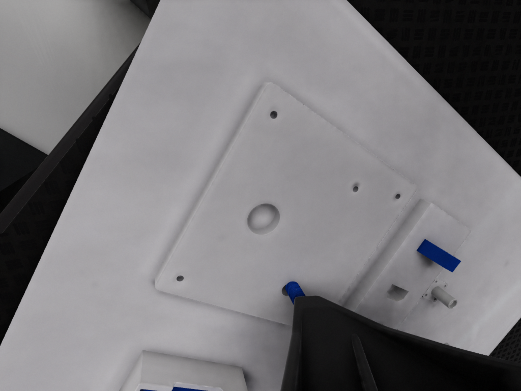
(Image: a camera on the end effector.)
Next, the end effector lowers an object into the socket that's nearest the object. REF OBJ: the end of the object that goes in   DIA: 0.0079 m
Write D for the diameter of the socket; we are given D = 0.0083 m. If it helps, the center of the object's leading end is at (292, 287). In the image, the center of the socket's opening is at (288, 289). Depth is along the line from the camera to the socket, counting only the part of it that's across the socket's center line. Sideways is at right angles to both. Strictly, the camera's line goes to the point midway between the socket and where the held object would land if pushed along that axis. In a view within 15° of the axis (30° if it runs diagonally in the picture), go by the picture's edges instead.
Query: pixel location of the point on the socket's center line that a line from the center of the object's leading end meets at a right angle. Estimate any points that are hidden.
(289, 291)

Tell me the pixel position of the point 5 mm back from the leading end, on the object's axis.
(294, 292)

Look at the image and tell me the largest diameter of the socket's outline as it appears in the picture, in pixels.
15

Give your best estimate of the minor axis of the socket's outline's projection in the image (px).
11

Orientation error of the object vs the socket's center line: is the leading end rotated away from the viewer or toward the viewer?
away

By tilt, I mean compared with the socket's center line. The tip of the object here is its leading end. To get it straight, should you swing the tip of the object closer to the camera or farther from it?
closer

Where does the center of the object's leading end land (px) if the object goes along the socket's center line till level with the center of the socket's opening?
(290, 285)

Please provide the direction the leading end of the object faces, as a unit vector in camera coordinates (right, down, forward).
[-0.22, -0.25, 0.94]

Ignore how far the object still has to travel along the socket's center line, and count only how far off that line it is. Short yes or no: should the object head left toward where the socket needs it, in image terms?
Yes

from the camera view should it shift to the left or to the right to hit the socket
to the left

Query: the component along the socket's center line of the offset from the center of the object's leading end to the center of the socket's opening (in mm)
1.6

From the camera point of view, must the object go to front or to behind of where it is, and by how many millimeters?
To behind, 2.1 mm

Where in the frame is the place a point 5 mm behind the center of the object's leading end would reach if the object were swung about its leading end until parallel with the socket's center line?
(295, 292)

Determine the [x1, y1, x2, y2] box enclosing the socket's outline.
[282, 283, 295, 295]
